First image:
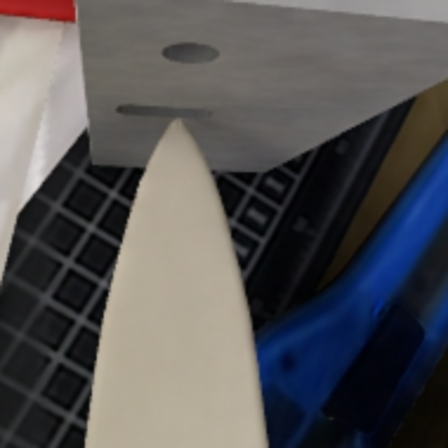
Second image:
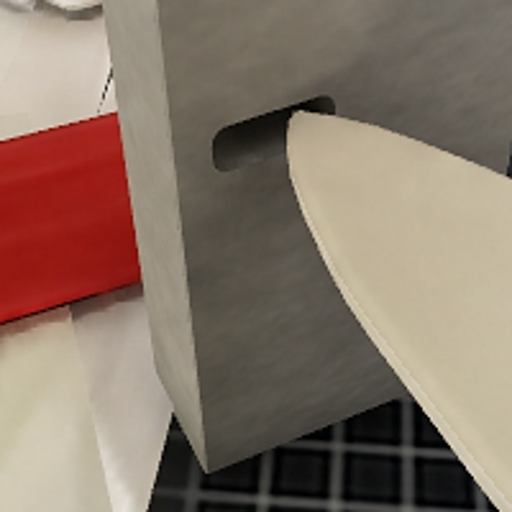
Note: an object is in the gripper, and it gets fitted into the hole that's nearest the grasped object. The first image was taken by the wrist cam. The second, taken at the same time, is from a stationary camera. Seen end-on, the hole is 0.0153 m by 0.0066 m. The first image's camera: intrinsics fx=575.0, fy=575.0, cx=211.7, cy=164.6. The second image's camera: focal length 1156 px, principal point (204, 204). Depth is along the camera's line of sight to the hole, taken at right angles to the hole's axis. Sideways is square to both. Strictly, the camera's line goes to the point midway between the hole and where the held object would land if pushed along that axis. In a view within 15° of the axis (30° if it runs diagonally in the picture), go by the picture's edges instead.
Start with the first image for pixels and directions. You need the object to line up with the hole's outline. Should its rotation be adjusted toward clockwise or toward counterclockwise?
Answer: It should be adjusted toward clockwise.

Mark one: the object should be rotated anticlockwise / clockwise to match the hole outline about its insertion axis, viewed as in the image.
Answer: clockwise

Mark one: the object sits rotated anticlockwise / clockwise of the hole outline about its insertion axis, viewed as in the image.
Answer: anticlockwise

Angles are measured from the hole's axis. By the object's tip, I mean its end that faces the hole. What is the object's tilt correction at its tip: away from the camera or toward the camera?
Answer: The tip needs 13.4° toward the camera.

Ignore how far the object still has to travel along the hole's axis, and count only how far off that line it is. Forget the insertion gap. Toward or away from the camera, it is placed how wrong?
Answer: Too much toward the camera

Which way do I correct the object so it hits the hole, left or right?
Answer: left
